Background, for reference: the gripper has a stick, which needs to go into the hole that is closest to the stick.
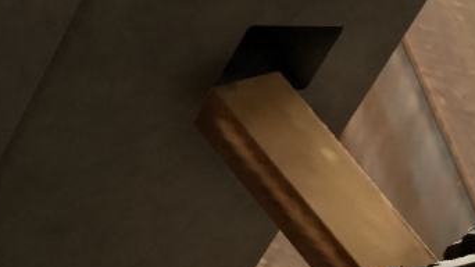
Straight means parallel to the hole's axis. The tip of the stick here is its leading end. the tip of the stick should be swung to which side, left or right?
right
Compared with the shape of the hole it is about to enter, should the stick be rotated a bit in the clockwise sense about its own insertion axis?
Yes
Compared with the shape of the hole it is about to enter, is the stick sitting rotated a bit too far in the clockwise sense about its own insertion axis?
No
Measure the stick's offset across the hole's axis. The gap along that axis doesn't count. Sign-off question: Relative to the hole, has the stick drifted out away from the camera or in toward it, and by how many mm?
In toward the camera, 3.1 mm
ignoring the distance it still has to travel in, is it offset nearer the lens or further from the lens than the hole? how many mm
nearer the lens, 3.1 mm
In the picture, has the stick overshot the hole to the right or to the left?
It has overshot to the left.
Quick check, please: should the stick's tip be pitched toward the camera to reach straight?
No
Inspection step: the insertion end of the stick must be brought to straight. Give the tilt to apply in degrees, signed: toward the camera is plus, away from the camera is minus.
-9°
